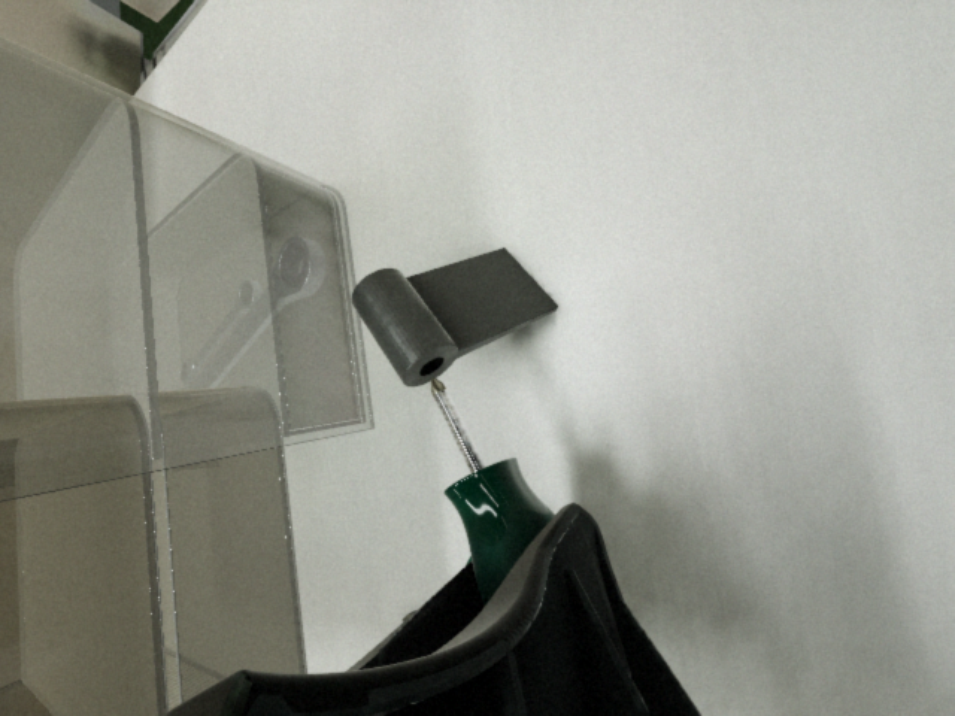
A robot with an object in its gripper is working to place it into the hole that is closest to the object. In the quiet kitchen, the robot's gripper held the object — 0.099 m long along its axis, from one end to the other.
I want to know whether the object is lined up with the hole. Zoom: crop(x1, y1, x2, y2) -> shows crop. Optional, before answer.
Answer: crop(380, 340, 530, 490)
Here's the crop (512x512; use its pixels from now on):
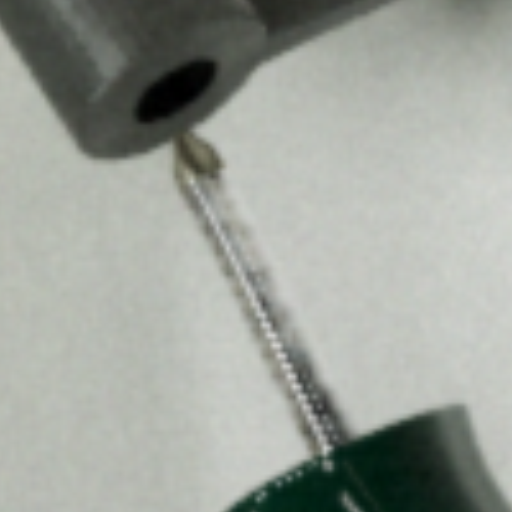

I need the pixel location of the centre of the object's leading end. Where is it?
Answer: (180, 135)

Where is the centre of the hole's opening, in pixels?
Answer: (175, 91)

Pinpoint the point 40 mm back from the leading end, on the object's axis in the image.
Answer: (337, 456)

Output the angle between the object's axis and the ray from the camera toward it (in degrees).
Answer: 70°

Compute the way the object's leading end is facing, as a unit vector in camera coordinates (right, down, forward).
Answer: [-0.45, -0.82, 0.34]

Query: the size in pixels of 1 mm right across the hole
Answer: 9.0

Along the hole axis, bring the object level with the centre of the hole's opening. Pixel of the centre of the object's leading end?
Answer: (170, 120)

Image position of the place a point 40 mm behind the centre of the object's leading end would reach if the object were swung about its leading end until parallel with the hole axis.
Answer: (380, 427)

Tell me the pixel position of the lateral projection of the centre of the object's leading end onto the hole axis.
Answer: (186, 106)

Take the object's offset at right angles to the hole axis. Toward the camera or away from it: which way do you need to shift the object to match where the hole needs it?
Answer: Toward

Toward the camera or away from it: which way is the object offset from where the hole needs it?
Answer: Away

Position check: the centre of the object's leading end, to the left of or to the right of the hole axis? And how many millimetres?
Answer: left, 2.3 mm

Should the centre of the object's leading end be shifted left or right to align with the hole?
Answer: right

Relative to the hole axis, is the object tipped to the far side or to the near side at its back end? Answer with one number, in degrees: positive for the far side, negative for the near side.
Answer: 2
